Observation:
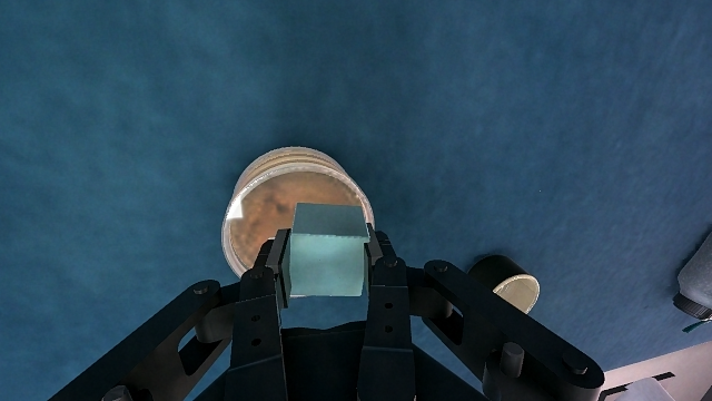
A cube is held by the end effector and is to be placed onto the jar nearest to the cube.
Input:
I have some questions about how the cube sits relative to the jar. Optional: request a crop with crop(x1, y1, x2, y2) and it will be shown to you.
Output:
crop(130, 90, 440, 400)
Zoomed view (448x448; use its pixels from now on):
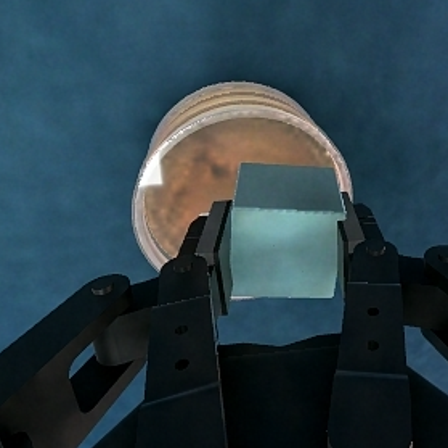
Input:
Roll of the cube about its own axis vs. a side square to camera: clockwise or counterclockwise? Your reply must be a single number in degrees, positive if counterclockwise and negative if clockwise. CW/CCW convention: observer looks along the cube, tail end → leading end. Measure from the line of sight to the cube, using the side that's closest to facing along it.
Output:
-5
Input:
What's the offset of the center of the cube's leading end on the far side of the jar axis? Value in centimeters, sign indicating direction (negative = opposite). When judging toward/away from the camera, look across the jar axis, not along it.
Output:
-0.4
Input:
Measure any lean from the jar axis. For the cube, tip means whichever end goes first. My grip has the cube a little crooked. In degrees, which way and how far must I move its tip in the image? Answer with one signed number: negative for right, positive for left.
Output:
10°
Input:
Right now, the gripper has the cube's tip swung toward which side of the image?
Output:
Right
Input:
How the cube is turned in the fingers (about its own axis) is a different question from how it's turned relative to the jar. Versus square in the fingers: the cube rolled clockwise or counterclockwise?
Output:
clockwise
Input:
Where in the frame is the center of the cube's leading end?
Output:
[284, 205]
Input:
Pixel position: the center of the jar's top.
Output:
[249, 214]
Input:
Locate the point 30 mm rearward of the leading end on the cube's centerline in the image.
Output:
[285, 255]
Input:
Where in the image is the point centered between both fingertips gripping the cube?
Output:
[283, 227]
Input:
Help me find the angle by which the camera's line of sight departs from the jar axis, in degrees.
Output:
31°
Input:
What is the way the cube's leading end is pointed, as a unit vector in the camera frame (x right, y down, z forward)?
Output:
[-0.10, -0.45, 0.89]
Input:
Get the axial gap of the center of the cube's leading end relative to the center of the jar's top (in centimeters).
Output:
0.8 cm
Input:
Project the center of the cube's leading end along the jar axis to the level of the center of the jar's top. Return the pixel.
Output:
[280, 195]
